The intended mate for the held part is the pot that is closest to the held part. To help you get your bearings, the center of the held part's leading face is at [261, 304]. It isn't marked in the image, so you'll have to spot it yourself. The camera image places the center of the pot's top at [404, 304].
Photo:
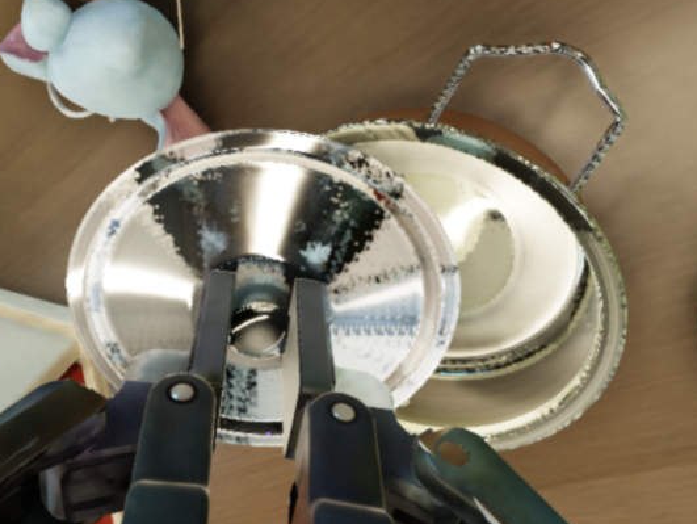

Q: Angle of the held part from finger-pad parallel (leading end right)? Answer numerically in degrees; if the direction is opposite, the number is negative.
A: 0
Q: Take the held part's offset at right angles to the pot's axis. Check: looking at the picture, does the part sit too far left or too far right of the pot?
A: Too far left
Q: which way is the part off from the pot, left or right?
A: left
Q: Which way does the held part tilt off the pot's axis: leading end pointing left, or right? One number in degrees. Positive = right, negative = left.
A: -21
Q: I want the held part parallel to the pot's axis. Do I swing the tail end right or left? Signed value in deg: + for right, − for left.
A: -21
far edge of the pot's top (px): [331, 417]
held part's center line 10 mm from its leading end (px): [259, 330]
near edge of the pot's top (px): [506, 146]
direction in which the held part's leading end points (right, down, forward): [0.05, -0.47, 0.88]
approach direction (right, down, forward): [0.41, -0.42, 0.81]
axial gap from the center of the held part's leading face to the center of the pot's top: 16.9 mm
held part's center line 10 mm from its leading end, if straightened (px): [244, 327]
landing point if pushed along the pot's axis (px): [285, 270]
